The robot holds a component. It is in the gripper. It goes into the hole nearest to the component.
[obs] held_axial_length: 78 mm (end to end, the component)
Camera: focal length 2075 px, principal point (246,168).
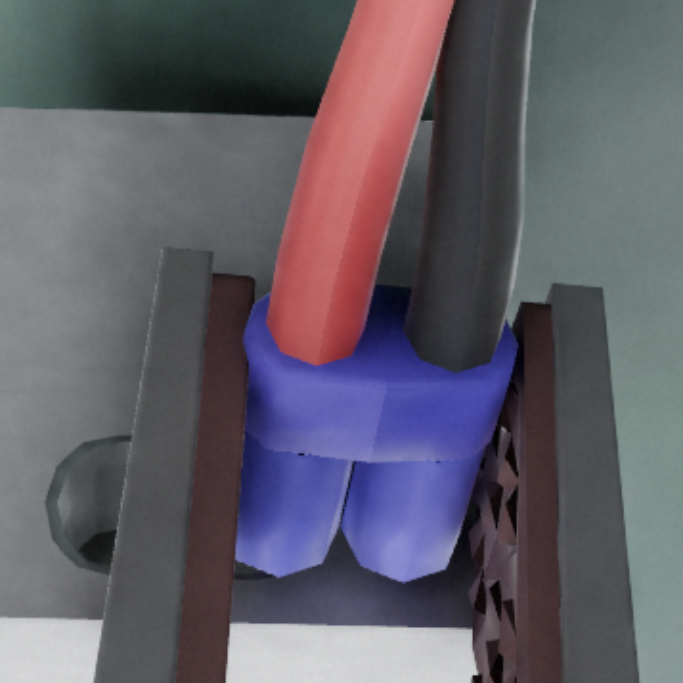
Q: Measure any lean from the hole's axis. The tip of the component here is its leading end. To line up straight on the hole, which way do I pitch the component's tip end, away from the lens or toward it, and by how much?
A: Away from the lens, 11.8°
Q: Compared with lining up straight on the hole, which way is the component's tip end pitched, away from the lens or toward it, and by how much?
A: Toward the lens, 11.8°
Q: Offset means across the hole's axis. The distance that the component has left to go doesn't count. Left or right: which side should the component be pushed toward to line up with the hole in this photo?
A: left
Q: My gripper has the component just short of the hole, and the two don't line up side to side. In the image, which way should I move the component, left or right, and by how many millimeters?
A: Left, 11.5 mm
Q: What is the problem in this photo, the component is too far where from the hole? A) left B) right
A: B
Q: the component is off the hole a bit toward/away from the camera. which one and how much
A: toward, 1.0 mm
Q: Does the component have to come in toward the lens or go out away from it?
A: out
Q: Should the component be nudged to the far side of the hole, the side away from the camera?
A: Yes
